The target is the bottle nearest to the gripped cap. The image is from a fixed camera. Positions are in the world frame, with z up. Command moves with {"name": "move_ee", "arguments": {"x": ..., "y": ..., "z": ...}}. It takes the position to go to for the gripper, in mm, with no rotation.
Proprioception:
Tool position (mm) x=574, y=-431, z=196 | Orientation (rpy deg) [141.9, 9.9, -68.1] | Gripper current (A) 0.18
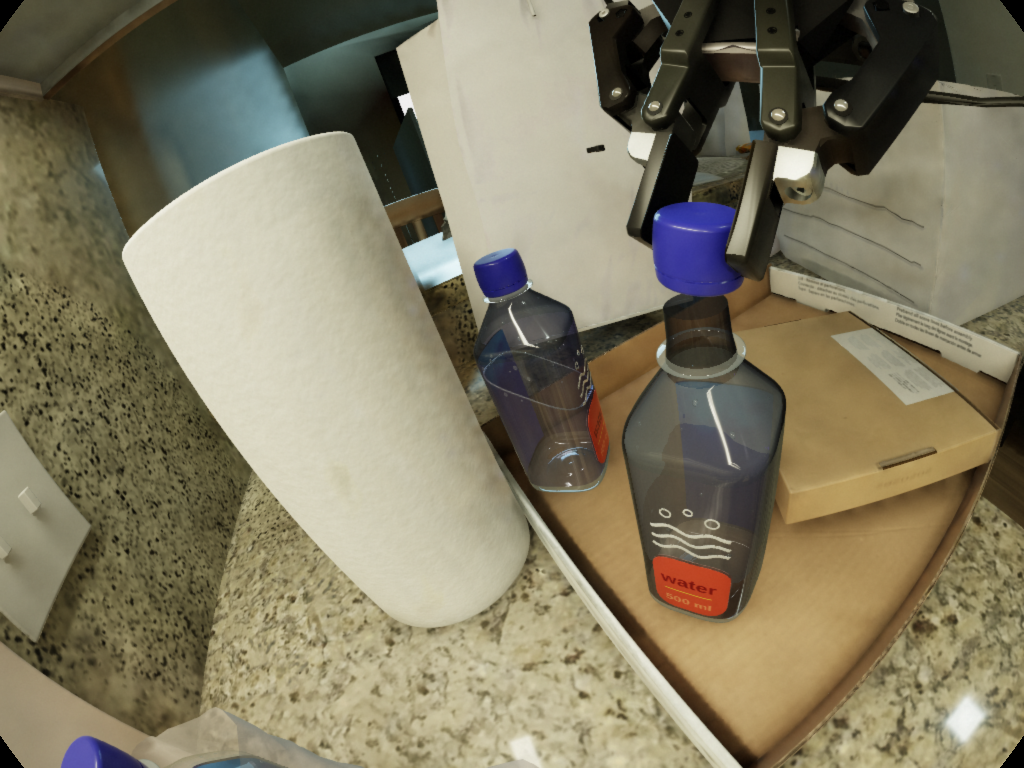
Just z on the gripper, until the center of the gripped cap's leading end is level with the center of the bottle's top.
{"name": "move_ee", "arguments": {"x": 574, "y": -431, "z": 186}}
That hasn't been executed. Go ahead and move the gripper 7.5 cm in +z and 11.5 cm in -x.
{"name": "move_ee", "arguments": {"x": 459, "y": -431, "z": 271}}
